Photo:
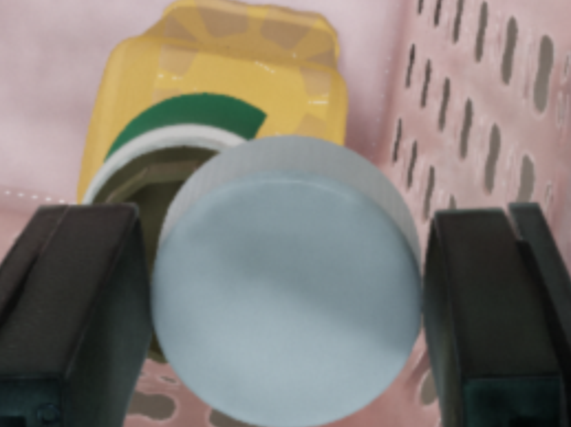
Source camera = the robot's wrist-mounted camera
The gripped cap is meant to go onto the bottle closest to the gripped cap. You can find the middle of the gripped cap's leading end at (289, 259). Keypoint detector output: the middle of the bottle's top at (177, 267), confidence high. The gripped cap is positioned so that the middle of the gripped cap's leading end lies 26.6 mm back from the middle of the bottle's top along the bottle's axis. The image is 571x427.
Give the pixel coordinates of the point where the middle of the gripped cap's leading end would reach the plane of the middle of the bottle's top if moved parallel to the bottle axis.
(294, 205)
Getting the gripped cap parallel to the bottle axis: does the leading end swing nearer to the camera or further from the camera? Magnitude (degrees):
8 degrees further
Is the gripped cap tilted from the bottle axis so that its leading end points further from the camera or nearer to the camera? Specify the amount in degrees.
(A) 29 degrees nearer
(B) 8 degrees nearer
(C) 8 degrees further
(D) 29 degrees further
B
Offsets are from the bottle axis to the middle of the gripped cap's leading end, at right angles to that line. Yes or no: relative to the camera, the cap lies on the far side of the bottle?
No
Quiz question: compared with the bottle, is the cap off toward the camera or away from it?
Toward it
